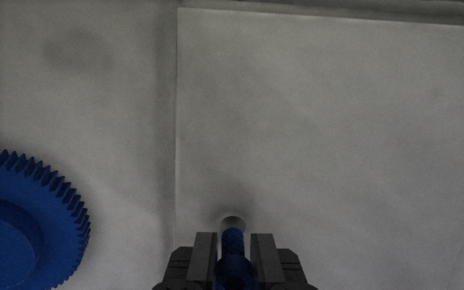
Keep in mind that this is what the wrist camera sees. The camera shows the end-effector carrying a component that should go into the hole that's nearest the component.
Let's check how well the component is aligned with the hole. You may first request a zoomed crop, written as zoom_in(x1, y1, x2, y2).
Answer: zoom_in(170, 180, 280, 290)
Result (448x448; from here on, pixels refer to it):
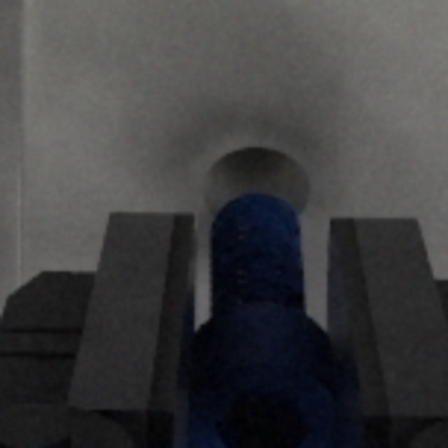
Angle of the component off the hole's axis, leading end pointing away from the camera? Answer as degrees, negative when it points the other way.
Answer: 5
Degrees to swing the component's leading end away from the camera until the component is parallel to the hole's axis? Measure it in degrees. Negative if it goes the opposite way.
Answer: -5
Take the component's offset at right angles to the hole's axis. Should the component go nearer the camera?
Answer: Yes
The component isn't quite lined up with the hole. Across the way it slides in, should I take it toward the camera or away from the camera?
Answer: toward
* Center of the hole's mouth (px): (255, 192)
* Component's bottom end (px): (255, 229)
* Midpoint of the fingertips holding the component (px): (262, 368)
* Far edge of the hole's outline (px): (256, 233)
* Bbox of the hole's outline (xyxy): [203, 150, 307, 233]
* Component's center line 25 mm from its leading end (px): (262, 416)
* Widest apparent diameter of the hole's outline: 104 px
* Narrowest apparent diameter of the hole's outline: 83 px
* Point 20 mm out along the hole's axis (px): (257, 351)
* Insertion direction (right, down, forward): [-0.01, -0.47, 0.88]
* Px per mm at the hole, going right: 11.5
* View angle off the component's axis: 34°
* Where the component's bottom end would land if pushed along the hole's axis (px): (255, 221)
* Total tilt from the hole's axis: 5°
